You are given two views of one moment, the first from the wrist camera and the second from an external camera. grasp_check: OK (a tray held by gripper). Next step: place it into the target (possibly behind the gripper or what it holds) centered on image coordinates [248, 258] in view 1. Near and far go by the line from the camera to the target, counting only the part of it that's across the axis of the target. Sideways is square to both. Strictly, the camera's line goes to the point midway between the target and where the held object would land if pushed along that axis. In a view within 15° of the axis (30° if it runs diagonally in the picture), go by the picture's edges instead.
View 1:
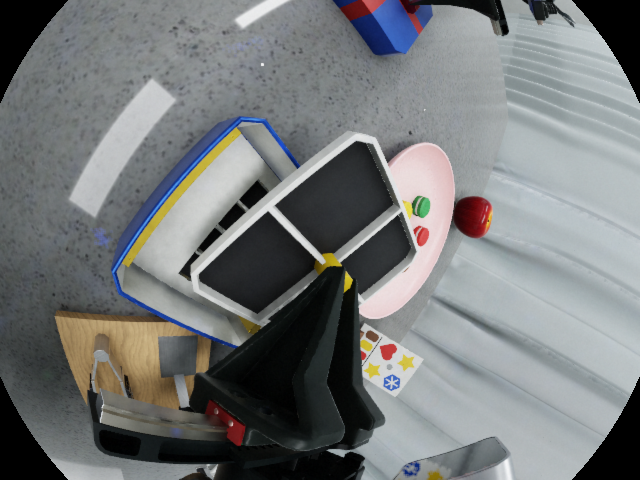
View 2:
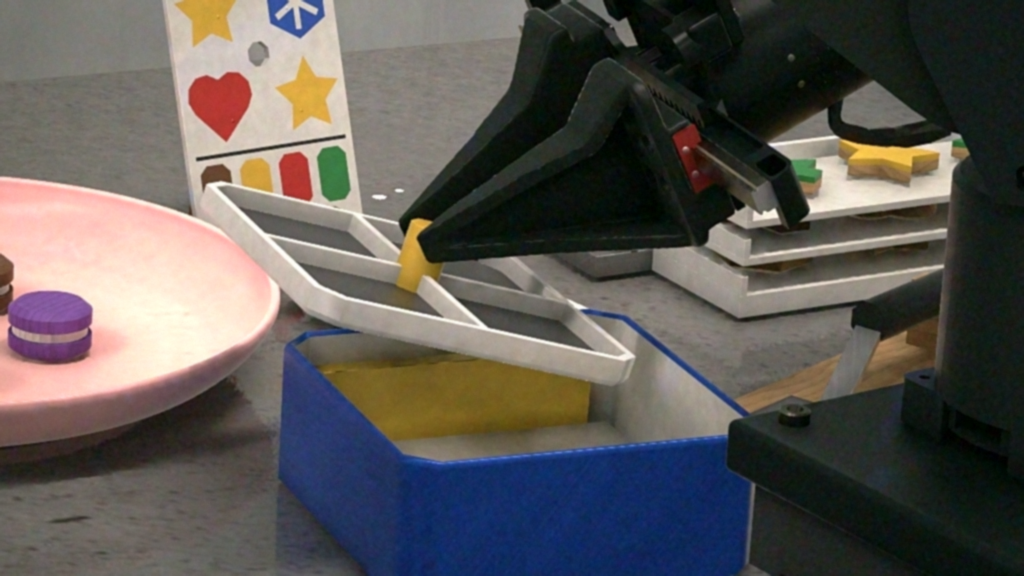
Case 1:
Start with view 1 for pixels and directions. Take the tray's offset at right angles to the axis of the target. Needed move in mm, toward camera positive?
26.3 mm
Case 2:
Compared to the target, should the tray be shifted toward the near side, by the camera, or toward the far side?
Toward the near side, 26.3 mm.
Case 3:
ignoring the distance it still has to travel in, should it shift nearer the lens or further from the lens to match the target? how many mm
nearer the lens, 26.3 mm
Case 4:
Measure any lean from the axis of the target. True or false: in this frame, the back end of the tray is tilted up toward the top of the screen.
False
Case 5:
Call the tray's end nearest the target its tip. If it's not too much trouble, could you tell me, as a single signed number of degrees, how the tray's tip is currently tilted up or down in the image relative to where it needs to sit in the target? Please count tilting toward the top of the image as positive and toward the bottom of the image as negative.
+16°
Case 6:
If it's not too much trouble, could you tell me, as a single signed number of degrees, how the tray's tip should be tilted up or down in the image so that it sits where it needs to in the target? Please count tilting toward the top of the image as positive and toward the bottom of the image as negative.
-16°
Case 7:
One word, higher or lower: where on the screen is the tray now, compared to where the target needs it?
higher
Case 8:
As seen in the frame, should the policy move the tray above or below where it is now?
Below
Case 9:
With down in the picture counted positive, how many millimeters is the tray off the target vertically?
-26.8 mm
